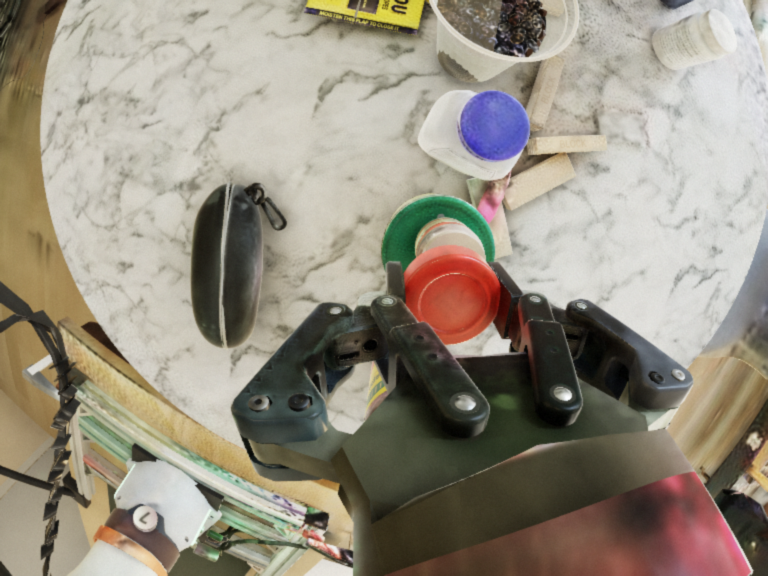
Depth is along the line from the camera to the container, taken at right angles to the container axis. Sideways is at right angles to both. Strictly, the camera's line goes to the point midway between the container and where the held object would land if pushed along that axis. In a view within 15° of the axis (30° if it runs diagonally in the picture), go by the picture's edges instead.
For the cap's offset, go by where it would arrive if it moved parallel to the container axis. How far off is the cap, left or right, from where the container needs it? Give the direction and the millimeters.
9 mm left

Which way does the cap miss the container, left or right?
left

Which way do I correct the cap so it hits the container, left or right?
right

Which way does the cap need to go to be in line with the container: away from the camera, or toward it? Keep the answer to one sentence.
It needs to go away from the camera.

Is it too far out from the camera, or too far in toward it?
Too far in toward the camera, 7 mm.

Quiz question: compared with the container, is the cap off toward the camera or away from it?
Toward it

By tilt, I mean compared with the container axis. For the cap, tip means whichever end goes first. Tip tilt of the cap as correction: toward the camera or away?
As correction, the tip should be tilted 9° away from the camera.
